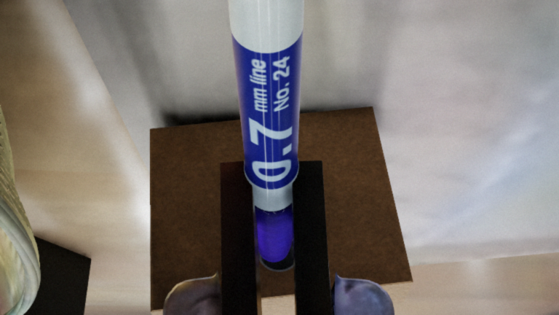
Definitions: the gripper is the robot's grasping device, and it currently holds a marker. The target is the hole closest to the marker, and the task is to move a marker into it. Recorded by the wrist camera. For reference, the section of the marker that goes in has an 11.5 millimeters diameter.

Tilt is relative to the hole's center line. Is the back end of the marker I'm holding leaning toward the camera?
Yes.

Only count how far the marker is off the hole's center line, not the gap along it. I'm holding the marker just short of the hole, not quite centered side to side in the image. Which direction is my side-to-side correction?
Rightward.

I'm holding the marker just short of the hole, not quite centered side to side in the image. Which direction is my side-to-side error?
Leftward.

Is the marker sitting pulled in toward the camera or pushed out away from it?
Pulled in toward the camera, 5.9 mm.
